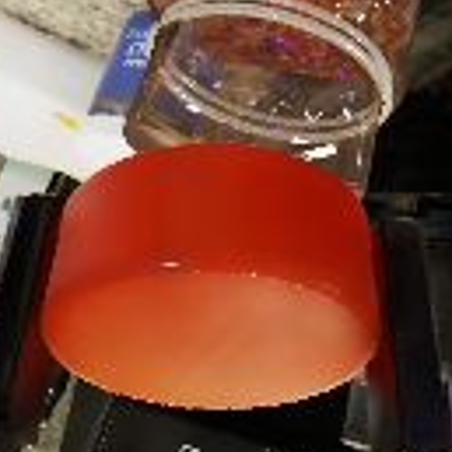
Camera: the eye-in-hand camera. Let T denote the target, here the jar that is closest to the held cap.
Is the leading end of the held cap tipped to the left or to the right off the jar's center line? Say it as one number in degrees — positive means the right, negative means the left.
-12
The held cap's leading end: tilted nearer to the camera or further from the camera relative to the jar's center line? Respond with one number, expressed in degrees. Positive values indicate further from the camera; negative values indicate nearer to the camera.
21
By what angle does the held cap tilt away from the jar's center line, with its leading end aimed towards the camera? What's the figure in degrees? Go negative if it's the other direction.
-21
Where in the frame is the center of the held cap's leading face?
(215, 238)
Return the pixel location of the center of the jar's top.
(240, 170)
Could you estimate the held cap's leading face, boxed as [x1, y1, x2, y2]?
[63, 138, 367, 309]
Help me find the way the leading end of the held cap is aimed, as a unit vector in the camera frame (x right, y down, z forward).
[0.03, -0.74, 0.68]
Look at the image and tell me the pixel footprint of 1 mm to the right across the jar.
4.9
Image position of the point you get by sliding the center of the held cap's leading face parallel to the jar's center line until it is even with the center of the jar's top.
(237, 161)
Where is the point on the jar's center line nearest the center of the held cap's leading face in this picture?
(218, 245)
